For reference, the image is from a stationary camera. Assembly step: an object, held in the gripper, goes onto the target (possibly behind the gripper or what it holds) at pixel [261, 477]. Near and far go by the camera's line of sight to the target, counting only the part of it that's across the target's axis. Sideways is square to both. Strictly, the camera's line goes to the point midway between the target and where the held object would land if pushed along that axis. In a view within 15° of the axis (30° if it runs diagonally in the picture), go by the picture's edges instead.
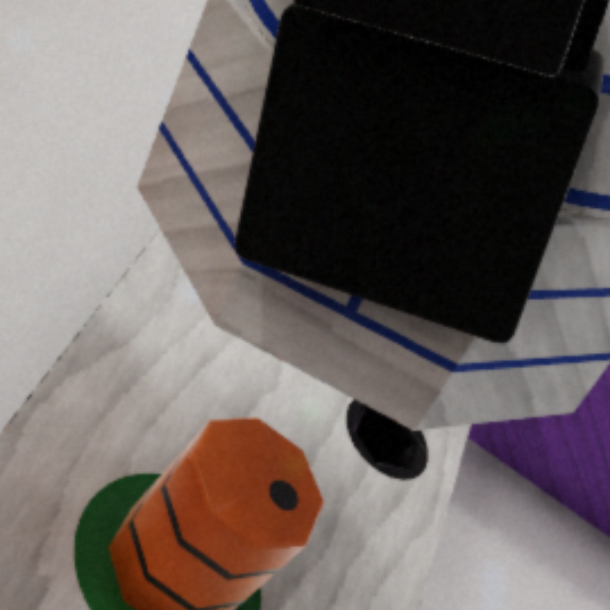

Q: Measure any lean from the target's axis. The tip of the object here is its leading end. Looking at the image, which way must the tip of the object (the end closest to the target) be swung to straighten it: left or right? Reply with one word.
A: left
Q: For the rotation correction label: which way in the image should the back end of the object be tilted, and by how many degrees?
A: Right, 11°
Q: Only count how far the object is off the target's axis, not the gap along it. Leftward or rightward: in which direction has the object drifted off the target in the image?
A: Leftward
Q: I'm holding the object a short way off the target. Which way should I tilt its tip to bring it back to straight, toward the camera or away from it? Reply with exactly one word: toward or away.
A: away
